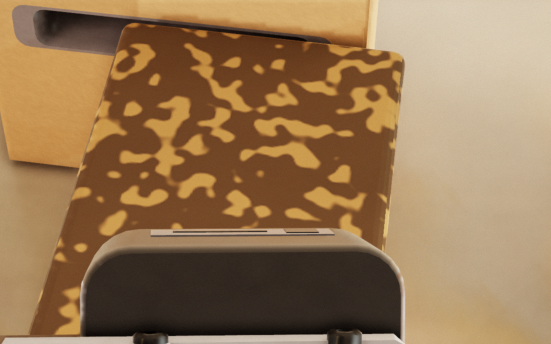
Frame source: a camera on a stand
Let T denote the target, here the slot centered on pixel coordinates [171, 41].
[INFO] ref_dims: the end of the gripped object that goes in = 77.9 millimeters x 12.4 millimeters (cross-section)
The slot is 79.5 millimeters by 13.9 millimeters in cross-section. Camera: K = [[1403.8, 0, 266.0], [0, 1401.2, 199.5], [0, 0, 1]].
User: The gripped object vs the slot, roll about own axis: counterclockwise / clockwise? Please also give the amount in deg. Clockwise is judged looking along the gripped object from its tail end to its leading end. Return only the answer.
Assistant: Clockwise, 1°
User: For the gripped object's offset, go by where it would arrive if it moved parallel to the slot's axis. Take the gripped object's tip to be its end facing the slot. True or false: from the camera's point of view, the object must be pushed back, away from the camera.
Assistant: True
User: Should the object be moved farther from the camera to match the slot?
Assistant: Yes
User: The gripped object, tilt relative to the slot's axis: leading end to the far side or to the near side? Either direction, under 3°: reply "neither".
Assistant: neither
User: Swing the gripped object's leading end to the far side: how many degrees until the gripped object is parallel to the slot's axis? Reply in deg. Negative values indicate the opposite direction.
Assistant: 1
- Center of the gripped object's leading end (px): [264, 47]
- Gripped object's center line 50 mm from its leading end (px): [235, 183]
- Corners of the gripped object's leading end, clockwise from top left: [126, 17], [404, 49], [401, 77], [128, 46]
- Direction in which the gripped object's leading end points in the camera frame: [0.14, -0.75, 0.64]
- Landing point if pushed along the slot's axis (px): [266, 36]
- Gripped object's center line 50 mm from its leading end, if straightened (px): [233, 181]
